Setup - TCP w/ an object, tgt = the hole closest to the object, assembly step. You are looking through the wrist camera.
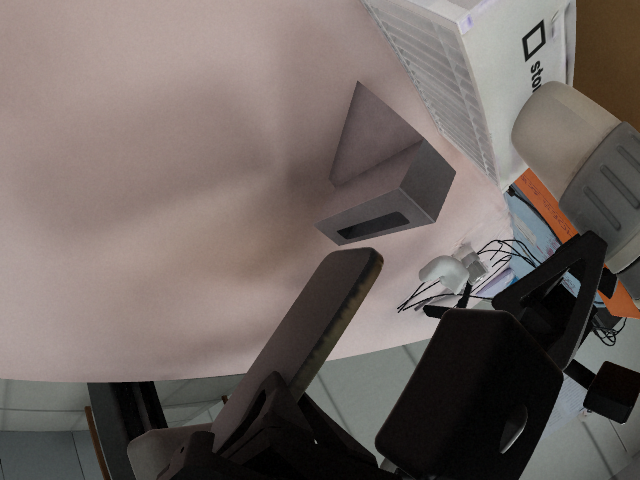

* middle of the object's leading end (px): [355, 251]
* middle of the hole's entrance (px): [368, 227]
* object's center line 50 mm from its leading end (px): [314, 315]
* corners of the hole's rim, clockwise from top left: [335, 231], [398, 210], [411, 223], [346, 240]
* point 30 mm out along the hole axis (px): [348, 263]
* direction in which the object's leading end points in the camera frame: [0.54, -0.80, 0.27]
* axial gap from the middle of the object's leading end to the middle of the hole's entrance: 20.0 mm
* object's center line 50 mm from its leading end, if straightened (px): [317, 316]
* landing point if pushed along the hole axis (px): [369, 228]

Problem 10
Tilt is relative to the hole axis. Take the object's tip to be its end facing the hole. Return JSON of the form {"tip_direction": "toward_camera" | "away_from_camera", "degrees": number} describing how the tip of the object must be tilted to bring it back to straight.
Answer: {"tip_direction": "away_from_camera", "degrees": 5}

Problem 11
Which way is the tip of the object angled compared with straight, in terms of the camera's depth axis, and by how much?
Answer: Toward the camera, 5°

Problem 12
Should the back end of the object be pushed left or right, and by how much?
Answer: Right, 2°

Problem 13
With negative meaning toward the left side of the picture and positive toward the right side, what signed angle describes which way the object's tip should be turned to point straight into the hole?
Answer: -2°

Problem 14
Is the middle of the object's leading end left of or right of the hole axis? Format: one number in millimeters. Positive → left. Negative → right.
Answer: -0.5
